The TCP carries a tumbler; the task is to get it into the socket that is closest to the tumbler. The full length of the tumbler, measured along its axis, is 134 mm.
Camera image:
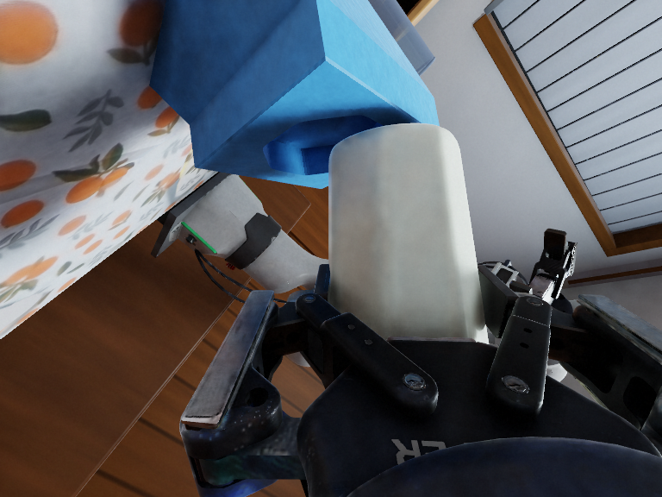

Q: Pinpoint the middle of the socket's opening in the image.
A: (327, 151)
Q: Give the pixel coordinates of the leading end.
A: (388, 146)
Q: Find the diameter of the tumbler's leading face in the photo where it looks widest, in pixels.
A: 123
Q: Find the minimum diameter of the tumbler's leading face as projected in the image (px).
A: 39
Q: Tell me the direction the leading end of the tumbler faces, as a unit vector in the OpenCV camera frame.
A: [-0.07, -1.00, -0.02]
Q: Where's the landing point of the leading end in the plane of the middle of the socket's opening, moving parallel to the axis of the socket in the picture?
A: (387, 138)
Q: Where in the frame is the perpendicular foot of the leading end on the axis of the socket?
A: (328, 159)
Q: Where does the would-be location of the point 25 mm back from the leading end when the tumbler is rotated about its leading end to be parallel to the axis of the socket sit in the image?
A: (396, 191)
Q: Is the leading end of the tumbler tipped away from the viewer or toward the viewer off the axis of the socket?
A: Toward
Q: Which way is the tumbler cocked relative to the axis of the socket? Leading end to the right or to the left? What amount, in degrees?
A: 6° right
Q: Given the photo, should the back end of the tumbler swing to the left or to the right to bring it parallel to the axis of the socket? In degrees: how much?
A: 6° right
